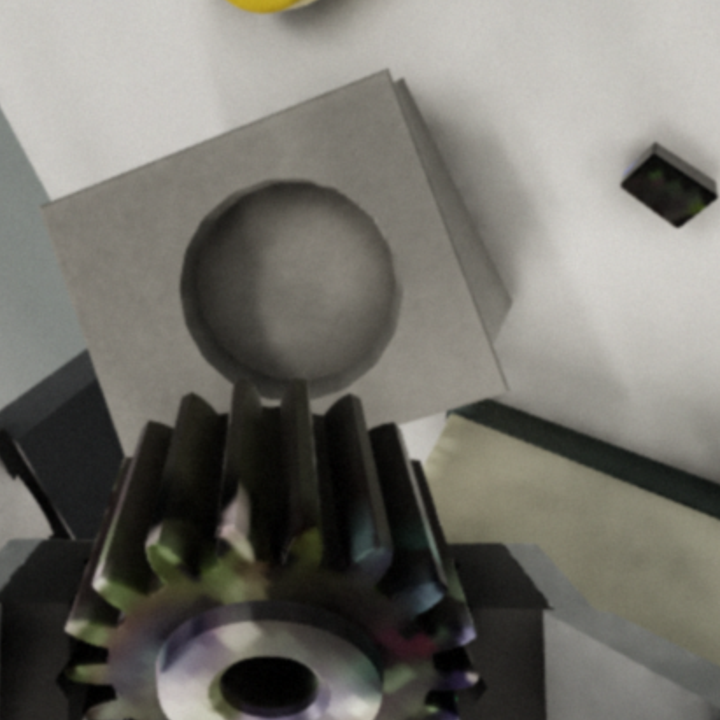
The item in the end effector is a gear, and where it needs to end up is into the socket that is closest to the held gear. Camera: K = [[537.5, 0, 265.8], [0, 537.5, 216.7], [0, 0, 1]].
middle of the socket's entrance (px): (288, 289)
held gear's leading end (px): (271, 502)
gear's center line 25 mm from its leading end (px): (269, 677)
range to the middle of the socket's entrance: 12.8 cm
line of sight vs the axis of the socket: 10.0 degrees
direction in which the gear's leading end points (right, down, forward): [0.02, -0.35, 0.94]
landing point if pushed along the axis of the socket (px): (292, 414)
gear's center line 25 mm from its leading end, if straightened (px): (244, 615)
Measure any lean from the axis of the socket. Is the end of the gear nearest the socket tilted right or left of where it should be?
left
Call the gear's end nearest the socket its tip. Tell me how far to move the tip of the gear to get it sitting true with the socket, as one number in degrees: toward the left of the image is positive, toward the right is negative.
-12.5°
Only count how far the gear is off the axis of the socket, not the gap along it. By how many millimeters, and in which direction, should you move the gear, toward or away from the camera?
27.3 mm toward the camera
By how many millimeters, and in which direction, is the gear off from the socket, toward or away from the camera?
27.3 mm away from the camera
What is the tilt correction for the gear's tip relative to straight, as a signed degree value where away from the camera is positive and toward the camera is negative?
+17.2°
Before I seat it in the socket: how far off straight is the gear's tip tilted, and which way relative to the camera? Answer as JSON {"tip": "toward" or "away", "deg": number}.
{"tip": "toward", "deg": 17.2}
